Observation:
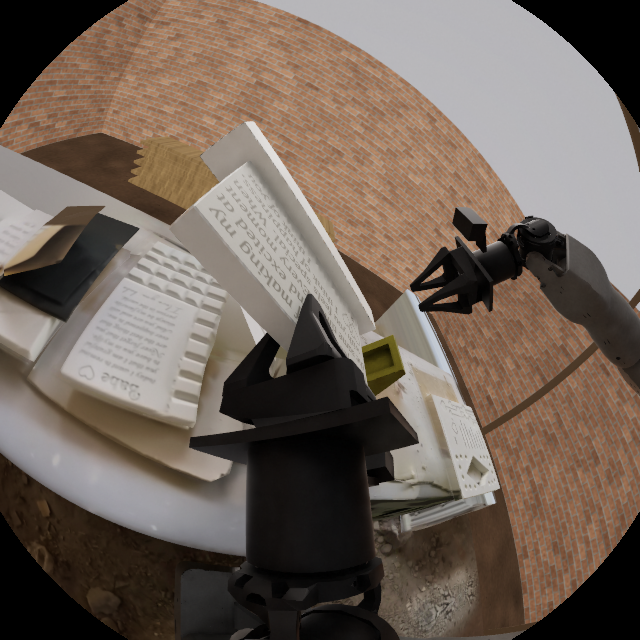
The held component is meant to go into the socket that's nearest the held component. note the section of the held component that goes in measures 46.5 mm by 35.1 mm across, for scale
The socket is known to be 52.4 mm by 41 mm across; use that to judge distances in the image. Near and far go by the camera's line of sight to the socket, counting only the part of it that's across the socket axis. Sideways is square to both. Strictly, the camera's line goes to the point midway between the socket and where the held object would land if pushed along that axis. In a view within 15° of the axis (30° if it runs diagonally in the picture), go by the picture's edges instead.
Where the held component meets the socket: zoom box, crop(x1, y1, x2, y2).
crop(240, 180, 460, 400)
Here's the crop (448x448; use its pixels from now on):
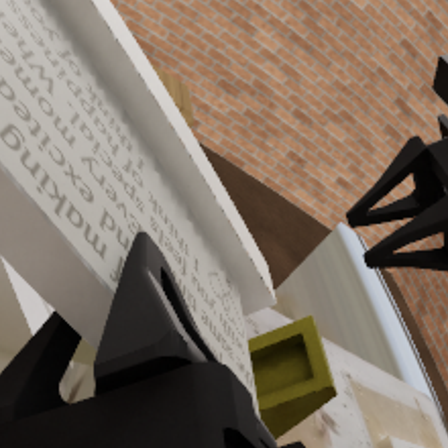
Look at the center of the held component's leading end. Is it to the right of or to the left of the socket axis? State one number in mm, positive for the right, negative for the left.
7.5
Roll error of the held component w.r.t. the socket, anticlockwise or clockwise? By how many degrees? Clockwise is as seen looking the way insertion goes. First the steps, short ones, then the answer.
Across its leading end, its midline runs from x=205, y=310 to x=272, y=284
Matched to the socket, that would run from x=205, y=310 to x=272, y=284
So it's rolled about 0°
So: 0°
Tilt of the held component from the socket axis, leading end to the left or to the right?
left
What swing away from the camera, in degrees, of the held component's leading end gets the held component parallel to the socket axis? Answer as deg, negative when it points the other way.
3
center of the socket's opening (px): x=275, y=366
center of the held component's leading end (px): x=238, y=297
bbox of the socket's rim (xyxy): [239, 332, 314, 401]
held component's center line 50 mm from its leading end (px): x=204, y=244
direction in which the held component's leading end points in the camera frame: [0.48, 0.62, 0.62]
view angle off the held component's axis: 46°
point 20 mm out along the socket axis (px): x=266, y=354
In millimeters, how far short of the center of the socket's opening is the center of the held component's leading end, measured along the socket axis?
Can't tell exactly from this far: about 67 to 108 mm. A closer look would help.
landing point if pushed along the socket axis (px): x=282, y=358
